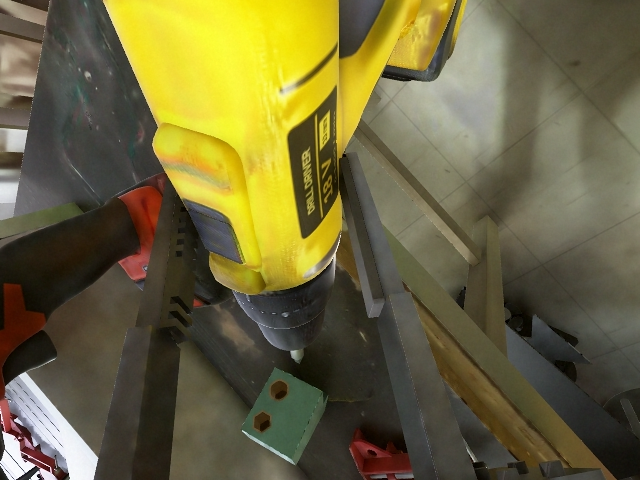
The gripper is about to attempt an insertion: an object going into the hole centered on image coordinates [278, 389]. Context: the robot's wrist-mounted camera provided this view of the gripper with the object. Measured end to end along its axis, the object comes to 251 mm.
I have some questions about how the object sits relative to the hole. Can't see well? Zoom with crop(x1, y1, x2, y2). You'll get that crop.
crop(250, 330, 350, 430)
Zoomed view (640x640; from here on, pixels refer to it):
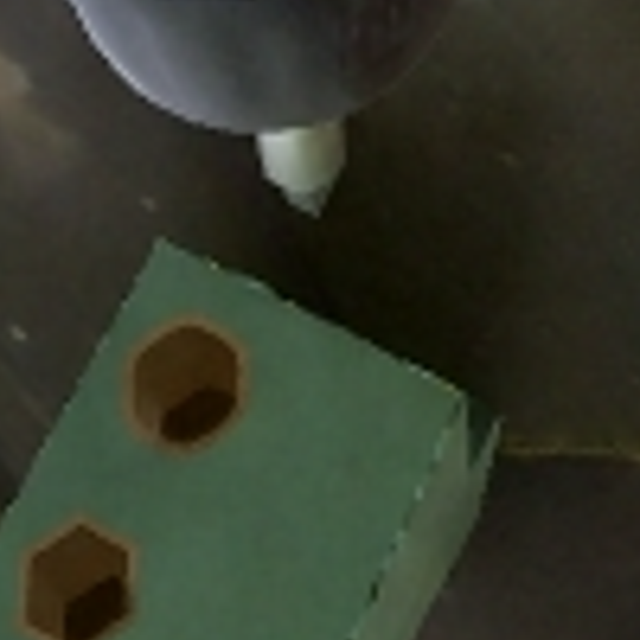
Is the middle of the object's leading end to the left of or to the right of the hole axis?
Right
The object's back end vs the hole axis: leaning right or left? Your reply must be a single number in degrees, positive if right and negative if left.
0
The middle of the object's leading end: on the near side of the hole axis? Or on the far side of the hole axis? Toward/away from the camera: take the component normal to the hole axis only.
Far side
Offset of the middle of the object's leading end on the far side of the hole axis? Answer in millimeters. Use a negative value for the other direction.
6.5
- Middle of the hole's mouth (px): (185, 383)
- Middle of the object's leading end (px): (314, 208)
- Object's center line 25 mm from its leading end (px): (298, 131)
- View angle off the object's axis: 19°
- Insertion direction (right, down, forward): [0.01, 0.63, 0.78]
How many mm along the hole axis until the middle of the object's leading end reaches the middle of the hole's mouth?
Can't tell exactly from this far: probably 11 to 42 mm. A closer look would help.
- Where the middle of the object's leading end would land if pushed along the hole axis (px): (326, 279)
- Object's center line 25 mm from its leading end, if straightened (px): (300, 132)
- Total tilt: 1°
